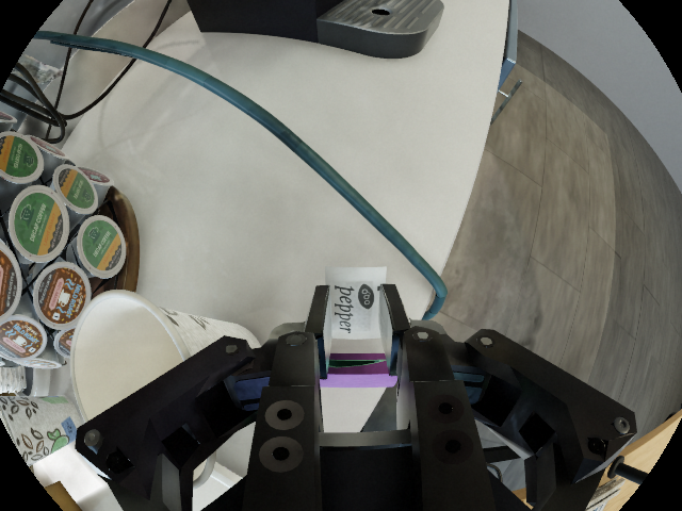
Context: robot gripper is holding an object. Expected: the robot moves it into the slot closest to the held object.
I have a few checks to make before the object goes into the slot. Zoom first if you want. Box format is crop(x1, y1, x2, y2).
crop(290, 250, 430, 390)
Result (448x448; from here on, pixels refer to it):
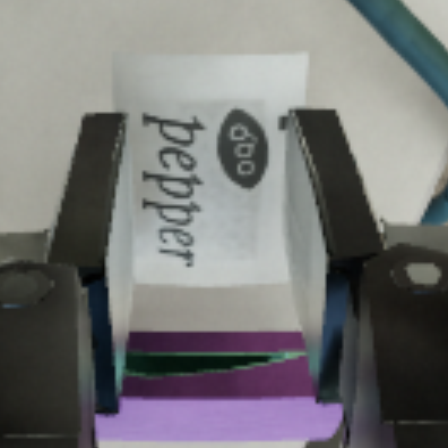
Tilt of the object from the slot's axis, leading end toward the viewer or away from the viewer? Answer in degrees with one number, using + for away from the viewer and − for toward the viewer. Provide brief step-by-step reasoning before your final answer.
If it were straight, the object would be seen about 26° from end-on
It's seen about 53° from end-on
Its back end leans 53 - 26 = 27° away from the viewer, so its leading end points toward the viewer
Final answer: -27
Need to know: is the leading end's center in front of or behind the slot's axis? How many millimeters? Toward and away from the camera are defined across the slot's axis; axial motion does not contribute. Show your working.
Leading end at (204, 284), slot at (197, 365)
Gap along the axis ≈ 4.2 mm
Pushed straight in, it lands at (204, 295)
Its miss has a component of 70.0 px away from the viewer
Scale that way ≈ 5.86 px/mm
Offset = 70.0 / 5.86 = 11.9 mm
Final answer: behind, 11.9 mm
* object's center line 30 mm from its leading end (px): (209, 108)
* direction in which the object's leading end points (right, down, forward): [0.00, 0.95, 0.32]
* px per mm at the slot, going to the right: 6.6
